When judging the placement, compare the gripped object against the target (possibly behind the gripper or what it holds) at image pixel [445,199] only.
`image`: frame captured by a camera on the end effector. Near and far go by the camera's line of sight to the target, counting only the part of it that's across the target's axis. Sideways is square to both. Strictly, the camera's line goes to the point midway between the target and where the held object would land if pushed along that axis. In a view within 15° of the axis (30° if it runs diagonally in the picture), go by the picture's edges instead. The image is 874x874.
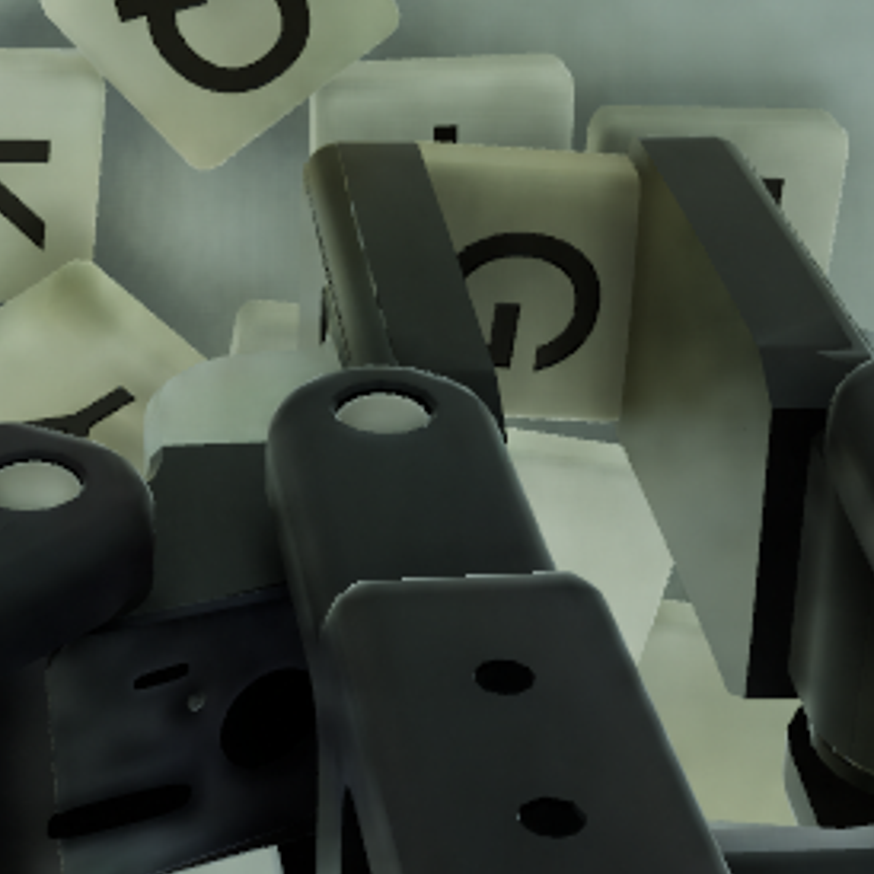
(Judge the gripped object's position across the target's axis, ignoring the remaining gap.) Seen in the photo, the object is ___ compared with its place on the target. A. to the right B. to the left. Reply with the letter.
A

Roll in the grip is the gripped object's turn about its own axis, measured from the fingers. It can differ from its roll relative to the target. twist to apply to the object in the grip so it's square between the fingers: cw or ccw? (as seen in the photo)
ccw

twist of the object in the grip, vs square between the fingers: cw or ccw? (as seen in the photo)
cw

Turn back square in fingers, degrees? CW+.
-5°

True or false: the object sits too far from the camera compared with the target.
True

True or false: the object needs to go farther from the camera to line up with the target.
False

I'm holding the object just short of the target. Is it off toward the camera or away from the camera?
It's off away from the camera.

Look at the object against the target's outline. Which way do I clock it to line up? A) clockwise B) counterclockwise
B

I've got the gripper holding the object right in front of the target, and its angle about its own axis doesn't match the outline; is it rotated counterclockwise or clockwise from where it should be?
It's rotated 7° clockwise from where it should be.
